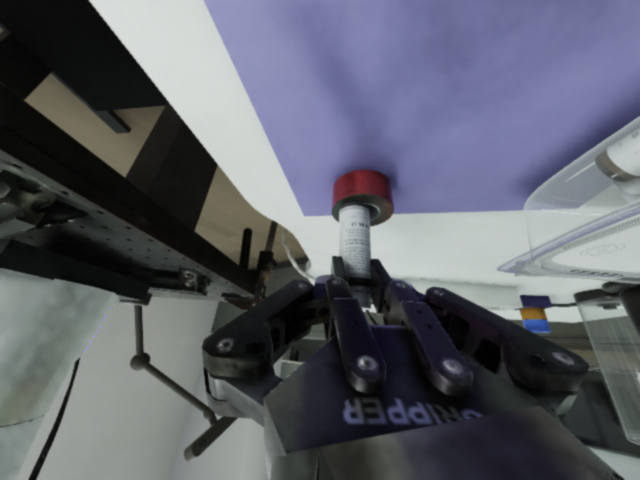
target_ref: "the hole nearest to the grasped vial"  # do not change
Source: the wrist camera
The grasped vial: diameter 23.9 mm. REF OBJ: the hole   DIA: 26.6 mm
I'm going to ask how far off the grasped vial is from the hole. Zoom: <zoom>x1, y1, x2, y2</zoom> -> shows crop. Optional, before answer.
<zoom>290, 180, 440, 330</zoom>
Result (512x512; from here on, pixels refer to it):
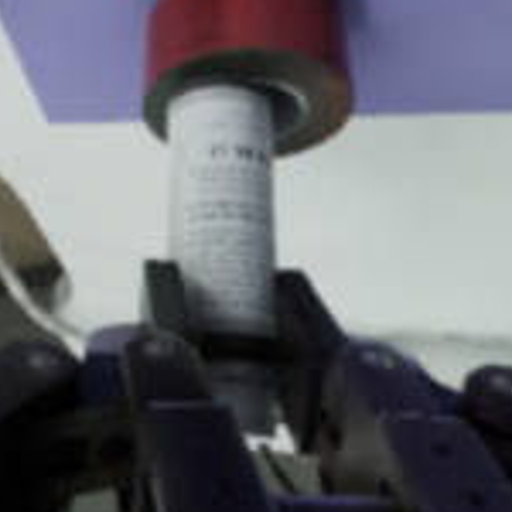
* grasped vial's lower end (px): [218, 98]
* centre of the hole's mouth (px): [246, 113]
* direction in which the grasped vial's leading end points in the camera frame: [0.05, -0.93, 0.37]
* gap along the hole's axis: 2 mm
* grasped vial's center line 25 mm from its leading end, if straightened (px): [217, 192]
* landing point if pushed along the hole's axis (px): [218, 92]

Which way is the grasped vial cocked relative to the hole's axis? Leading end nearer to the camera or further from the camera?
nearer

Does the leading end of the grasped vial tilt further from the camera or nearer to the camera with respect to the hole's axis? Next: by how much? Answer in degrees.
3 degrees nearer

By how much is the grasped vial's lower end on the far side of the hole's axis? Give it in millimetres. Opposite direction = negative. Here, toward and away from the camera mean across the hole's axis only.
-10
